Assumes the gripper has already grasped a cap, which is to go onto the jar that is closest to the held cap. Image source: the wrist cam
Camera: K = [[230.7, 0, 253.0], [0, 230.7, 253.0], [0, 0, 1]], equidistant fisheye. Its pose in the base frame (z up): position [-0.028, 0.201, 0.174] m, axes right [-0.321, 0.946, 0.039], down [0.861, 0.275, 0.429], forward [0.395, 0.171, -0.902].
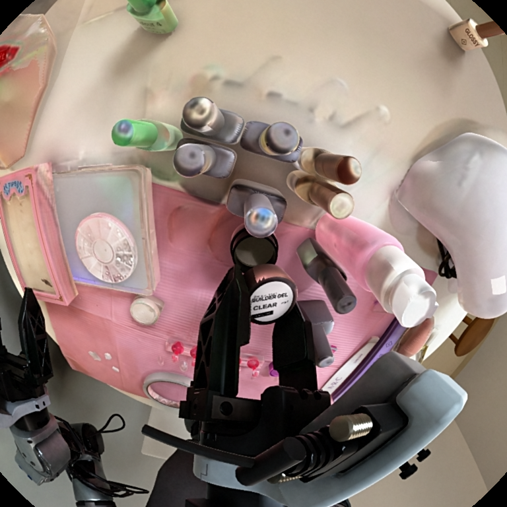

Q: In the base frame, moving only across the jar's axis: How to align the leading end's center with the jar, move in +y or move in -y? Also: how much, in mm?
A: -y, 7.7 mm

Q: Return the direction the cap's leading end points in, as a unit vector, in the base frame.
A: [0.10, -0.24, -0.96]

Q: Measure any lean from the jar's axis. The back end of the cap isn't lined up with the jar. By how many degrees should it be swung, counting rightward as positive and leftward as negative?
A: -15°

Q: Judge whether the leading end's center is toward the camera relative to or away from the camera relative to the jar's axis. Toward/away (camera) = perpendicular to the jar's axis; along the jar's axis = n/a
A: Away

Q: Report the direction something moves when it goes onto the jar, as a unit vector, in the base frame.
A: [0.00, 0.00, -1.00]

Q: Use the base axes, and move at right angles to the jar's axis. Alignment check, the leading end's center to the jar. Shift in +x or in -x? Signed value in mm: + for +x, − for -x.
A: -10.8

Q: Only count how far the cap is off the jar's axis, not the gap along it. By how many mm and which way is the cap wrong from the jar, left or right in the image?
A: 2.4 mm right

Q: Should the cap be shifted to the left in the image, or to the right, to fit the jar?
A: It should be shifted to the left.
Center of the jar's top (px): (255, 256)
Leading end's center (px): (262, 289)
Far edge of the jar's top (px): (257, 275)
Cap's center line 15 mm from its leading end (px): (270, 302)
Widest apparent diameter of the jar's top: 46 px
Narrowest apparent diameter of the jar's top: 41 px
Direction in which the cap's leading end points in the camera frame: [-0.30, -0.40, 0.87]
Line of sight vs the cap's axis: 38°
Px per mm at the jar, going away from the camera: 1.3
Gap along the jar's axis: 22.8 mm
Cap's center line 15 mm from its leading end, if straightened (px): (264, 303)
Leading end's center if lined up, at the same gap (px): (256, 272)
